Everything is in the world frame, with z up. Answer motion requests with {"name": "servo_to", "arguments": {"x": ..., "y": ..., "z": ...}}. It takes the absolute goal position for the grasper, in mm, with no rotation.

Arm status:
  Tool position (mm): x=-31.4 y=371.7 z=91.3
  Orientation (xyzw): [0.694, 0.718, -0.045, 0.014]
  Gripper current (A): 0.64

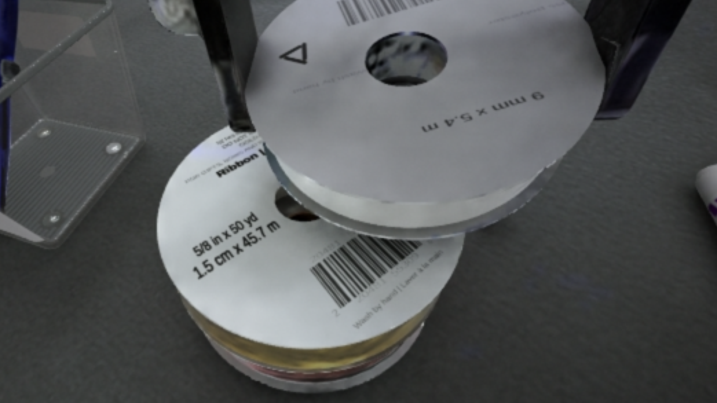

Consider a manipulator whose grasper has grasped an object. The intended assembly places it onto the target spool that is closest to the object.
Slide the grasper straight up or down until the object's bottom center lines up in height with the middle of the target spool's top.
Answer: {"name": "servo_to", "arguments": {"x": -31.4, "y": 371.7, "z": 65.9}}
